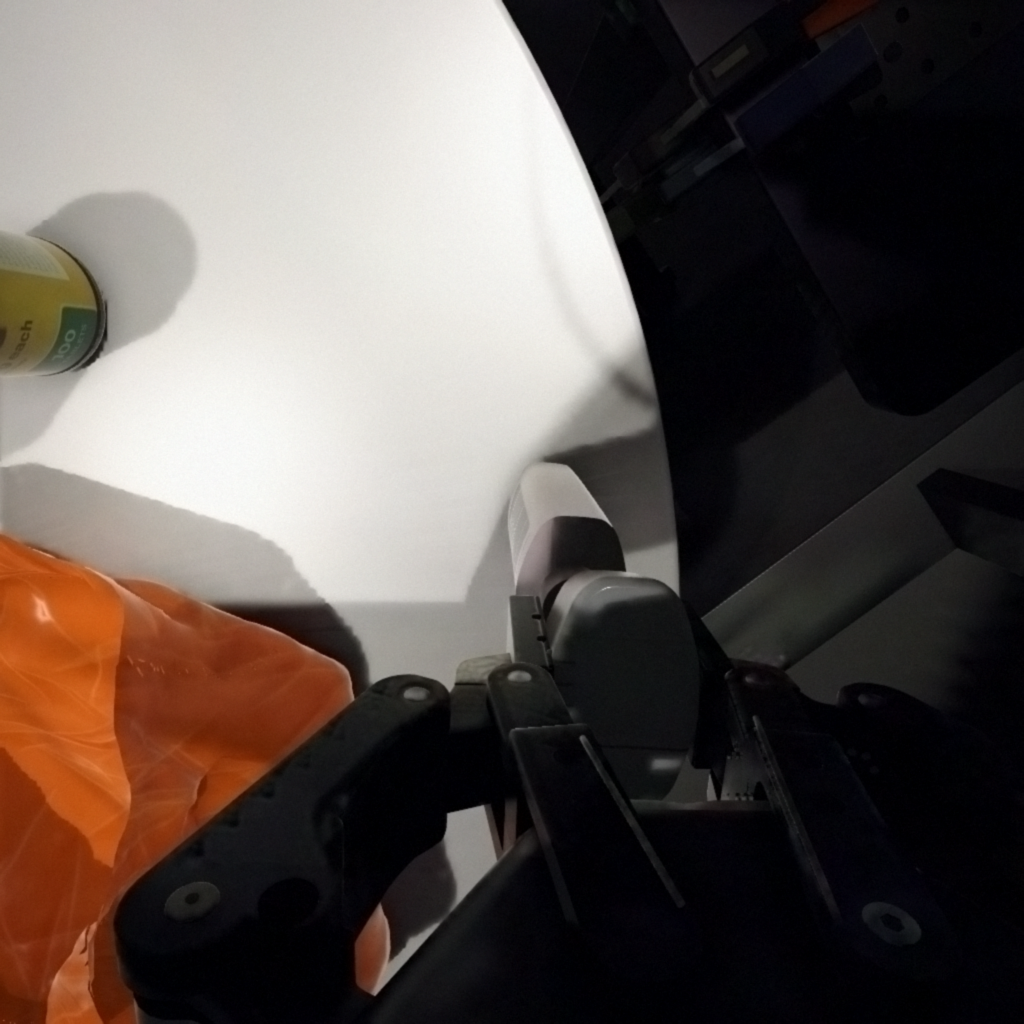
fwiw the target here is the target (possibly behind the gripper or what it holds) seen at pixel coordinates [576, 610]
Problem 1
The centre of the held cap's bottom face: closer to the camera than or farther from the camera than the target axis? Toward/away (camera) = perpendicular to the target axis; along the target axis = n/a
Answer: farther

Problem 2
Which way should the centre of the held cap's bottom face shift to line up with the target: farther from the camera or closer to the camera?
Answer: closer

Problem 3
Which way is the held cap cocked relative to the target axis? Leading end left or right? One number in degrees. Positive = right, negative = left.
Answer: -6

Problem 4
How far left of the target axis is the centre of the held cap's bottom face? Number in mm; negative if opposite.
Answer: -1.6

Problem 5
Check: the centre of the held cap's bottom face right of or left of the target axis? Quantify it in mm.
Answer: 1.6 mm right

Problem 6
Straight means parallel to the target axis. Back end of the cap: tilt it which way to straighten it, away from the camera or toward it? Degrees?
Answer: Away from the camera, 12°
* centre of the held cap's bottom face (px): (604, 671)
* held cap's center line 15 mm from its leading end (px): (618, 687)
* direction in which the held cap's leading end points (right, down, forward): [-0.06, 0.01, 1.00]
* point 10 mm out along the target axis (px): (581, 624)
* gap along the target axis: 29.4 mm
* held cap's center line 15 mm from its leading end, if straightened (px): (616, 704)
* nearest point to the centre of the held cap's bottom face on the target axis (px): (592, 657)
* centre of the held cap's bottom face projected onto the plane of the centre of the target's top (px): (587, 621)
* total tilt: 14 degrees
